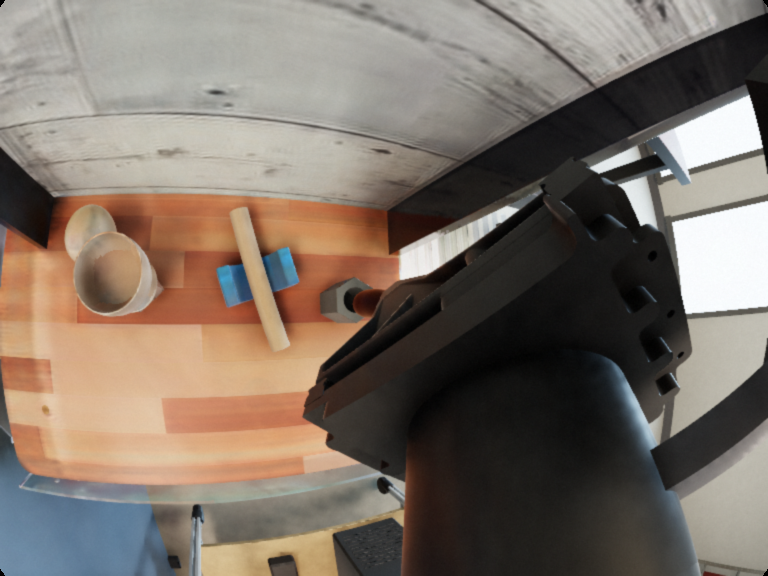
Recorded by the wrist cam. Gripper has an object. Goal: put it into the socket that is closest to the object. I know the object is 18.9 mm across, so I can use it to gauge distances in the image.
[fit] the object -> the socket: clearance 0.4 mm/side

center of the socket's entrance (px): (355,299)
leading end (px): (364,304)
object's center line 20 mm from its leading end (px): (375,303)
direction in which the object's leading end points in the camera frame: [-0.43, 0.06, 0.90]
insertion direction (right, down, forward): [-0.45, 0.10, 0.88]
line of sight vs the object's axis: 22°
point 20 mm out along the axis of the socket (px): (366,298)
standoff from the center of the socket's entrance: 25.6 mm
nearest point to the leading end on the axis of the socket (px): (369,297)
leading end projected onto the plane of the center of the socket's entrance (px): (350,305)
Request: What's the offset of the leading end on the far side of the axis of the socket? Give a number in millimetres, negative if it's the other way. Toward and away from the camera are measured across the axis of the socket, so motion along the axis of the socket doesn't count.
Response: -4.9
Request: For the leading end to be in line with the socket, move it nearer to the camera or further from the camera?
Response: further
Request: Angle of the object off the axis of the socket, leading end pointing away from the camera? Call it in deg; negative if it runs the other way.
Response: +2
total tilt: 3°
